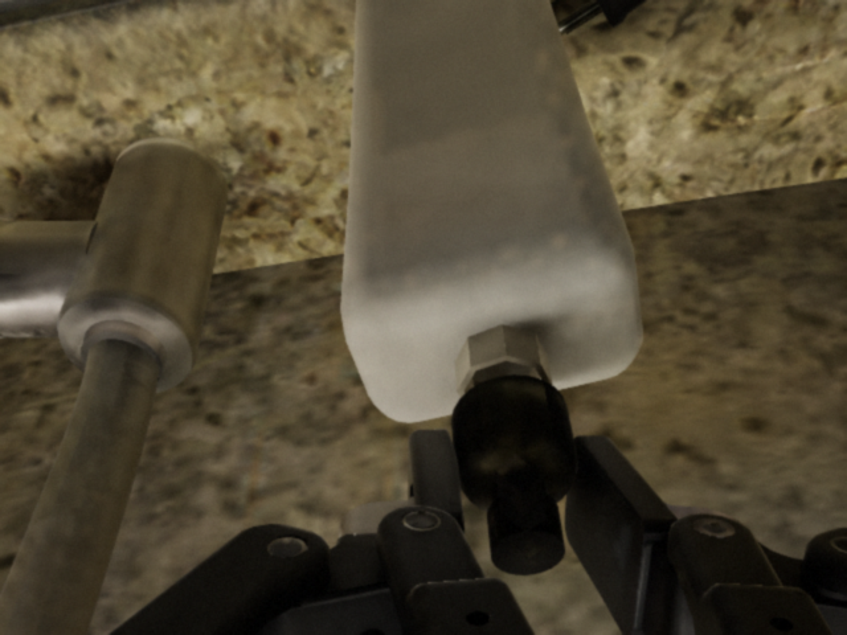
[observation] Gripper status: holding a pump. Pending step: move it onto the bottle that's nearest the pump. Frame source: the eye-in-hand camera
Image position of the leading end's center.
(509, 417)
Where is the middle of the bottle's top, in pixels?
(504, 389)
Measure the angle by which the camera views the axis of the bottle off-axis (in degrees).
48°
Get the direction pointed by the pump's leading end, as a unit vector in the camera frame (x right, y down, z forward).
[-0.04, -0.71, 0.70]
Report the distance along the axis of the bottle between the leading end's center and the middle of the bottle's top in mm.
9 mm
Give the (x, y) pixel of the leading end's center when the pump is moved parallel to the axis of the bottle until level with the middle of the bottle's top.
(504, 382)
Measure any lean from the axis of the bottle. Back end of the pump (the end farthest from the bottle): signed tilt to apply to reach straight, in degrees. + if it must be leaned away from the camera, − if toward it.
-2°
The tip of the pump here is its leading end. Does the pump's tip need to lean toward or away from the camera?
It needs to lean away from the camera.
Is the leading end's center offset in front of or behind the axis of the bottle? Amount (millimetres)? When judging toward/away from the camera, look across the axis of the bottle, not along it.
in front, 2 mm
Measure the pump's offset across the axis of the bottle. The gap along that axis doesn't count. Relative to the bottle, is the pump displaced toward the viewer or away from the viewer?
Toward the viewer
